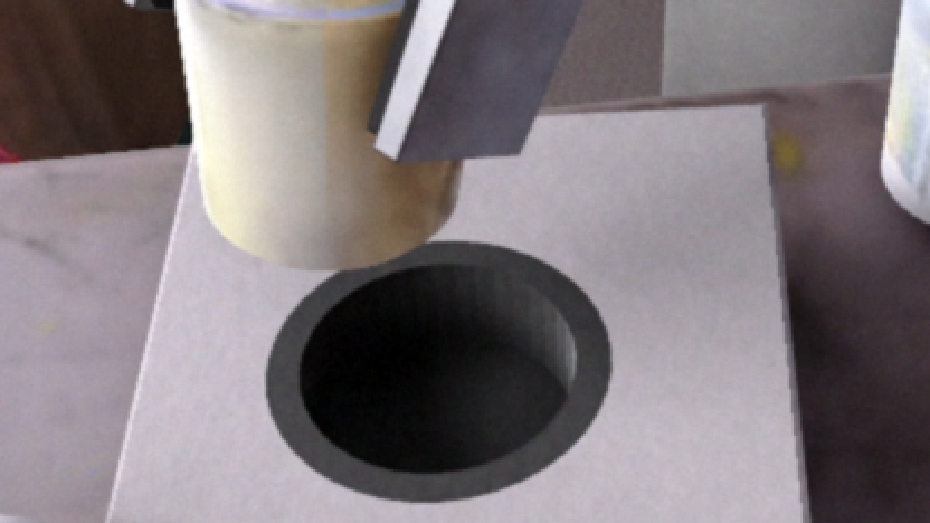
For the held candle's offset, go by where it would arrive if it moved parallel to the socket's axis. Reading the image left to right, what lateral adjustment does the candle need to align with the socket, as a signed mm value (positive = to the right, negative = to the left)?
+11 mm

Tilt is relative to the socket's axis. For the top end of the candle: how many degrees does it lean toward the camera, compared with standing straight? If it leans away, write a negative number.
-5°

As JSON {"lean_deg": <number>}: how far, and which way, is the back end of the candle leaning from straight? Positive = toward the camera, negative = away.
{"lean_deg": -5}

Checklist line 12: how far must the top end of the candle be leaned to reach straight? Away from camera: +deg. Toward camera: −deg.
-5°

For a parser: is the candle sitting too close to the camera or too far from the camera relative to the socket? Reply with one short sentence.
It is too far from the camera.

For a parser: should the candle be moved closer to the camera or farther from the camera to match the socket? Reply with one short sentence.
It should be moved closer to the camera.

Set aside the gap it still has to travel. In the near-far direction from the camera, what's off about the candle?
It's too far from the camera.

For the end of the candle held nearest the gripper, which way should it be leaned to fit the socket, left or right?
left
